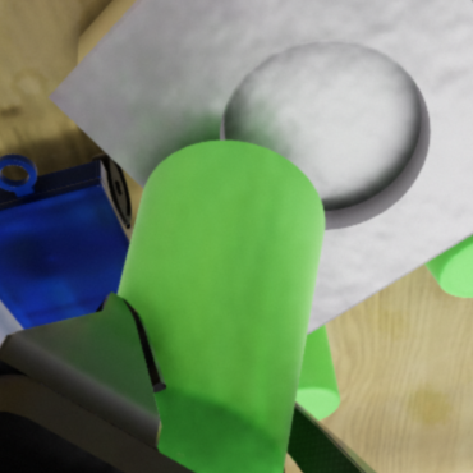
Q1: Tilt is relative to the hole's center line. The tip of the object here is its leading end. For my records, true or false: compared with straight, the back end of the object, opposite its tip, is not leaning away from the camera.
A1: False
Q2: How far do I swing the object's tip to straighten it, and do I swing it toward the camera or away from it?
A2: 7°, away from the camera
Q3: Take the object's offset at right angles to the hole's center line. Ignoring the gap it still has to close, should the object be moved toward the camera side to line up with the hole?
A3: Yes
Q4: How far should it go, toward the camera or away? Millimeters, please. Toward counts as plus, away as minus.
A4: +26.2 mm
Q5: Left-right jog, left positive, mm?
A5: -27.6 mm
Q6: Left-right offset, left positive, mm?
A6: 27.6 mm
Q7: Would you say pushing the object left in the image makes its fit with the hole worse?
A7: Yes
